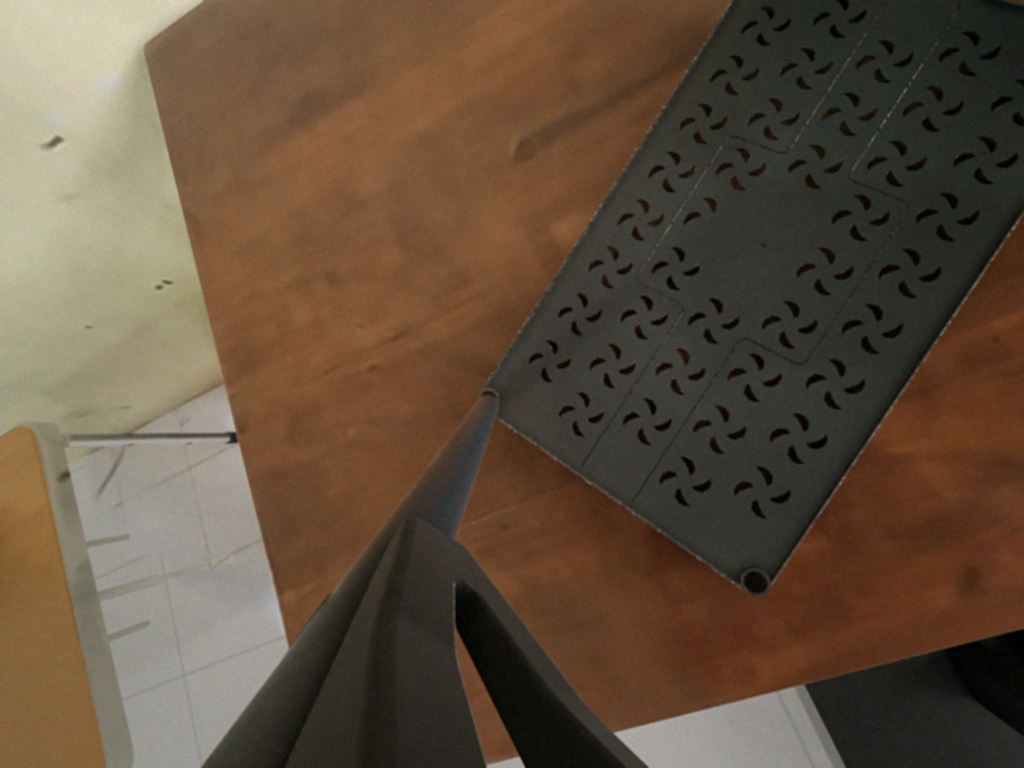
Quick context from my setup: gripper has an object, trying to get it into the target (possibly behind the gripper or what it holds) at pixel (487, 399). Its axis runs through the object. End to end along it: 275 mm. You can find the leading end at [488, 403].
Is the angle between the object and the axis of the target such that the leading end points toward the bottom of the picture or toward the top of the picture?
Up

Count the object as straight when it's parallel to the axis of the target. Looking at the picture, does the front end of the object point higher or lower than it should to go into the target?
higher

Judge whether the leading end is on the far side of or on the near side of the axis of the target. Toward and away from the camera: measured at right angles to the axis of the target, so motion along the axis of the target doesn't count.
Near side

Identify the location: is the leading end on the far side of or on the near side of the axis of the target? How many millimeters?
5 mm to the near side

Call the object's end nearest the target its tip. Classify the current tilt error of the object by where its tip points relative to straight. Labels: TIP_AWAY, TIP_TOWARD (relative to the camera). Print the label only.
TIP_AWAY

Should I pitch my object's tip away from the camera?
No.
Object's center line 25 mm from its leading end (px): [486, 408]
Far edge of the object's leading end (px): [480, 401]
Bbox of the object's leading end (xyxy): [480, 394, 497, 412]
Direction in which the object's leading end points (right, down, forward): [0.02, -0.09, 1.00]
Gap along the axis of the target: 8 mm
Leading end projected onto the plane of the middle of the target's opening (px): [492, 404]
